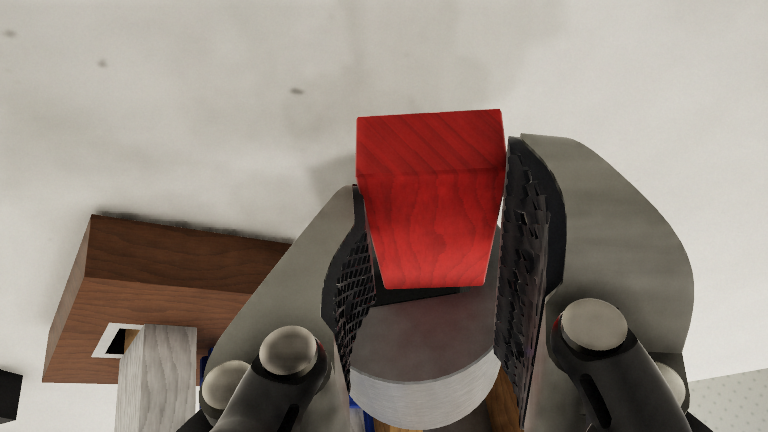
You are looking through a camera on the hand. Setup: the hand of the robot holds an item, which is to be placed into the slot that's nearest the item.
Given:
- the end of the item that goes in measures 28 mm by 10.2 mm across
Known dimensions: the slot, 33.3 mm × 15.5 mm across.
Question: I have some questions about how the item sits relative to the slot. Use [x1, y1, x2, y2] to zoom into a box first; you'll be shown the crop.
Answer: [200, 80, 510, 390]
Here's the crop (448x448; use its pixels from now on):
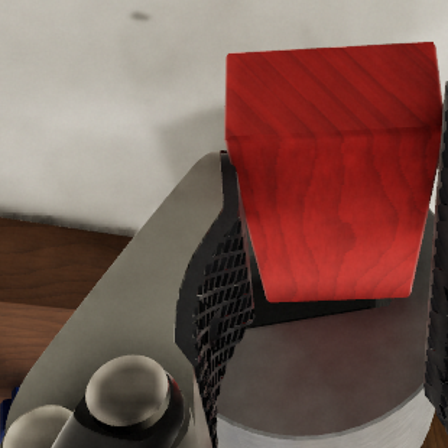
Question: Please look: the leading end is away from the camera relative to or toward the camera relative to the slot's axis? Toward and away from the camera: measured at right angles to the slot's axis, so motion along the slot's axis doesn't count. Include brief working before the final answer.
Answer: Leading end at x=337, y=289, slot at x=302, y=282
Gap along the axis ≈ 0.6 mm
Pushed straight in, it lands at x=337, y=290
Its miss has a component of 10.2 px toward the camera
Scale that way ≈ 4.65 px/mm
Offset = 10.2 / 4.65 = 2.2 mm
Answer: Toward
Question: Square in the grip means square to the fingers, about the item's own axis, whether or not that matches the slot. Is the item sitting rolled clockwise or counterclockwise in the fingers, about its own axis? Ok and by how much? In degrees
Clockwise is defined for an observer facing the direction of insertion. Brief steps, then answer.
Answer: Across its leading end, its midline runs from x=266, y=291 to x=409, y=286
Square in the fingers, that would run from x=266, y=289 to x=409, y=288
So it's rolled about 2° counterclockwise
Answer: Counterclockwise, 2 degrees
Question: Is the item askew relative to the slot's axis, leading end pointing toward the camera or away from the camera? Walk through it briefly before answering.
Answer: If it were straight, the item would be seen about 24° from end-on
It's seen about 22° from end-on
Its rear end leans 24 - 22 = 2° toward the camera, so its leading end points away from the camera
Answer: Away
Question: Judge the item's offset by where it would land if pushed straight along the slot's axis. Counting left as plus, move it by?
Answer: 6.8 mm
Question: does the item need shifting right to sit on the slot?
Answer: no
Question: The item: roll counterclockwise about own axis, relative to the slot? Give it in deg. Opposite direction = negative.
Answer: -8
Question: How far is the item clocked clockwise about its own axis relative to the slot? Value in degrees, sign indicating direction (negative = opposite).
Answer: 8
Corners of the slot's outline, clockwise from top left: x=215, y=261, x=377, y=234, x=393, y=304, x=224, y=332
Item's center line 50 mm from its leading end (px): x=333, y=159
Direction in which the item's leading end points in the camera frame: [0.08, 0.47, 0.88]
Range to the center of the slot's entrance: 17.8 cm
